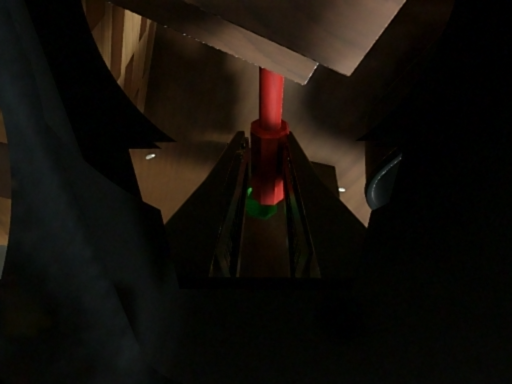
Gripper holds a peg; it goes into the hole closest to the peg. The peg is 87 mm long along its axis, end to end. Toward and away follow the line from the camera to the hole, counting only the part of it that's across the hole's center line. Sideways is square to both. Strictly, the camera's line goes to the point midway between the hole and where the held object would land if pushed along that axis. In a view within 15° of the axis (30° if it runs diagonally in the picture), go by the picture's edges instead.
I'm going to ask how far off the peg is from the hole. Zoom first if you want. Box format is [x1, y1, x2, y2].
[220, 70, 380, 230]
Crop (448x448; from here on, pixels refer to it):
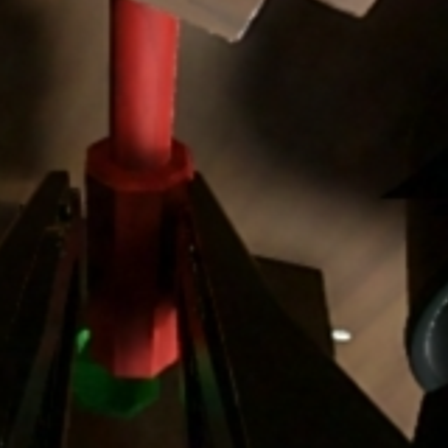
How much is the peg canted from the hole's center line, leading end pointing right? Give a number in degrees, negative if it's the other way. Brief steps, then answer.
Leading end at (132, 348)
50 mm back along its center line: (142, 52)
If it were straight, that would be at (255, 97)
The difference has a component of 123.2 px left
At about 8.56 px/mm, that's 123.2 / 8.56 = 14.4 mm
Its rear end leans asin(14.4 / 50) = 17° that way, so its leading end points right
=> 17
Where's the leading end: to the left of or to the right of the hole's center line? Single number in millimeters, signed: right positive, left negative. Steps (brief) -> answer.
Leading end at (132, 348), hole at (107, 368)
Gap along the axis ≈ 7.1 mm
Pushed straight in, it lands at (120, 372)
Its miss has a component of 13.5 px right
Scale that way ≈ 5.96 px/mm
Offset = 13.5 / 5.96 = 2.3 mm
=> 2.3
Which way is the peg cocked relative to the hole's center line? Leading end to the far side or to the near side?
Near side
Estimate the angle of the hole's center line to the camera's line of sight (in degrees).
38 degrees
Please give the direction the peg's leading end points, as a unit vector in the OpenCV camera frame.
[0.00, 0.71, 0.71]
